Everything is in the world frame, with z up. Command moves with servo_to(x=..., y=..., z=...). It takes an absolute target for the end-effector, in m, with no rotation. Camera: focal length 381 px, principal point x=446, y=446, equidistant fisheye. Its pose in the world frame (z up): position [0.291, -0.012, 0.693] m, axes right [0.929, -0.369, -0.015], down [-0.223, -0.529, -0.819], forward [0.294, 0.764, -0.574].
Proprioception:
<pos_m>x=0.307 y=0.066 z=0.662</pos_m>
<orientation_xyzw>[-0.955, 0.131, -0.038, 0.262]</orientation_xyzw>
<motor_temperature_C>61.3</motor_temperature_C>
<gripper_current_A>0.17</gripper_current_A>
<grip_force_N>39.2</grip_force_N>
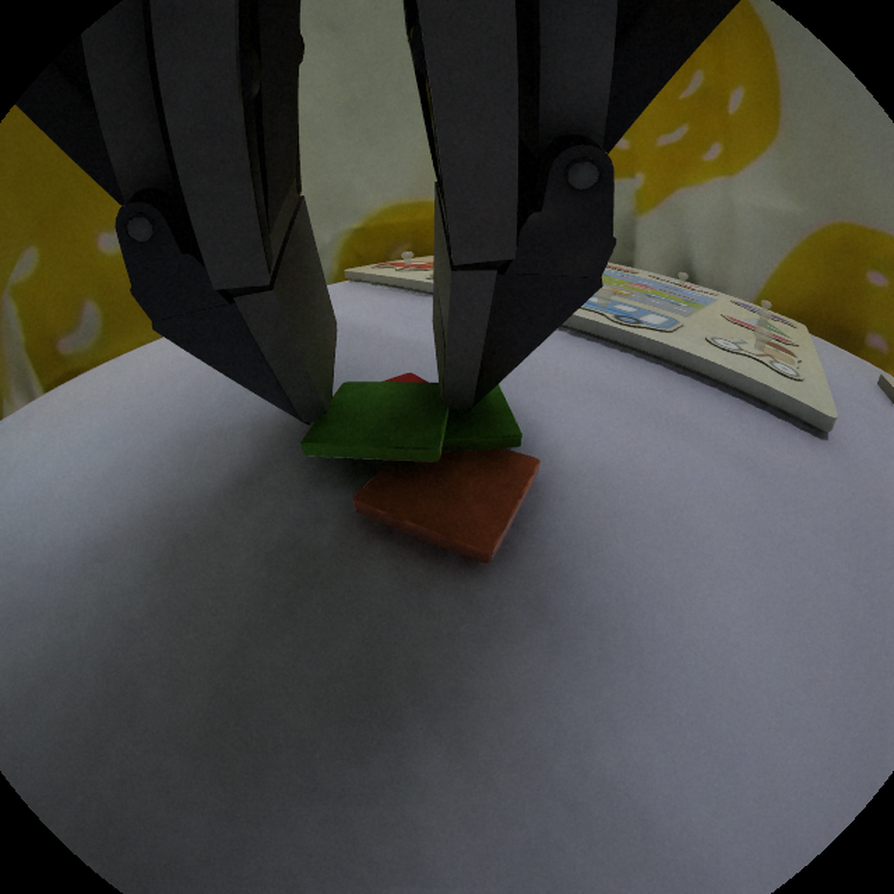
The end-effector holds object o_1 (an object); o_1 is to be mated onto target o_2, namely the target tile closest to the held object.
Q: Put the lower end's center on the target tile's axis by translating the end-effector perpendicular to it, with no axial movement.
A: servo_to(x=0.322, y=0.067, z=0.662)
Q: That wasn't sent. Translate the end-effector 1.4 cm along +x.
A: servo_to(x=0.321, y=0.066, z=0.662)
